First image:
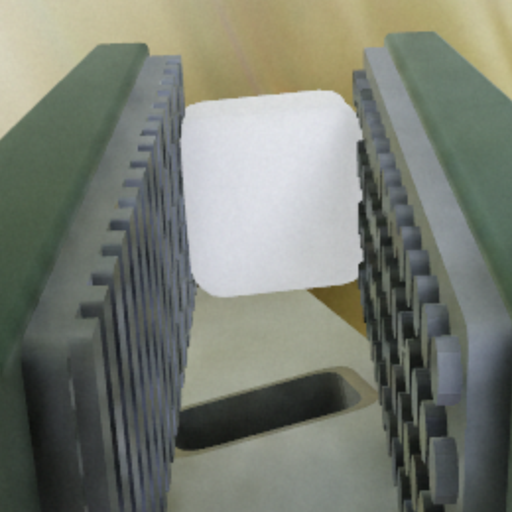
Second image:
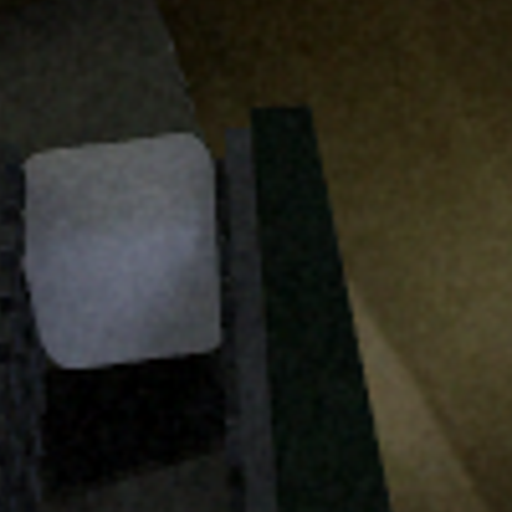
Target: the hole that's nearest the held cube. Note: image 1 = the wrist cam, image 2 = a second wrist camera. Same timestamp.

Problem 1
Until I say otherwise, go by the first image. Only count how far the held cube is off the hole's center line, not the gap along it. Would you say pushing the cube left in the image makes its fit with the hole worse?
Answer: No
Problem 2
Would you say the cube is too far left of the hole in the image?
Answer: No
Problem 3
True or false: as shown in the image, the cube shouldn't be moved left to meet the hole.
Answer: False
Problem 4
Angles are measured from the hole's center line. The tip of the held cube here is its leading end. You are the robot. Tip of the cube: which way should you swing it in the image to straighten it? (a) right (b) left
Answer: a
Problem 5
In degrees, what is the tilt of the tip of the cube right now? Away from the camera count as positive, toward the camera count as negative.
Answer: +6°
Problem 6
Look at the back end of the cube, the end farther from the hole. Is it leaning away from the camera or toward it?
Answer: Toward it
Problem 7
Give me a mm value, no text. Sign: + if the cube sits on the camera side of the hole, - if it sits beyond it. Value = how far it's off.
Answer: 2.0
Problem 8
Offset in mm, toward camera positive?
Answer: 2.0 mm
